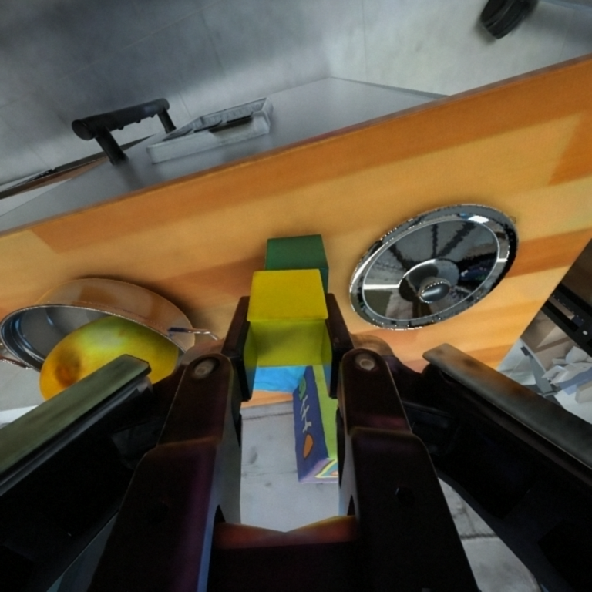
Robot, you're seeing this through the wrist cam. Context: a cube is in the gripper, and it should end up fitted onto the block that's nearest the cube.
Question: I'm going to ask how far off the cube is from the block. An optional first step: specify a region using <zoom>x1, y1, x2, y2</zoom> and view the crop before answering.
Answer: <zoom>200, 210, 380, 390</zoom>
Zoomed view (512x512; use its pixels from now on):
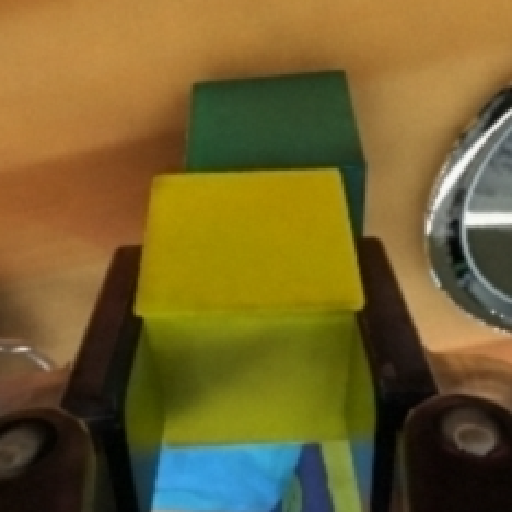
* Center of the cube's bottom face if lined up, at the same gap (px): (279, 245)
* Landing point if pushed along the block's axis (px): (250, 237)
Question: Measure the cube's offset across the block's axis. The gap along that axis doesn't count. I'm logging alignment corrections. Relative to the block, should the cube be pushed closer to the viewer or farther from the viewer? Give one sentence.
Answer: It should be pushed farther from the viewer.
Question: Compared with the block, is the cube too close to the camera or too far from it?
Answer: Too close
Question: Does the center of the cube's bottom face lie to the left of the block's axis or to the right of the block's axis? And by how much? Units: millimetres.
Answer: 5 mm left
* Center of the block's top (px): (279, 239)
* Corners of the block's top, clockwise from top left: (180, 177), (369, 163), (362, 292), (204, 303)
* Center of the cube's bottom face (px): (250, 243)
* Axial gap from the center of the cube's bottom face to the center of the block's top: 1 mm
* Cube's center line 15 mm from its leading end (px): (251, 311)
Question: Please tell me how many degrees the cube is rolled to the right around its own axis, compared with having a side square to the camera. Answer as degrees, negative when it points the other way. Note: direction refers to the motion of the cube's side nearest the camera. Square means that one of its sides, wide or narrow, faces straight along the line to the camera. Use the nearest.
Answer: -1.2
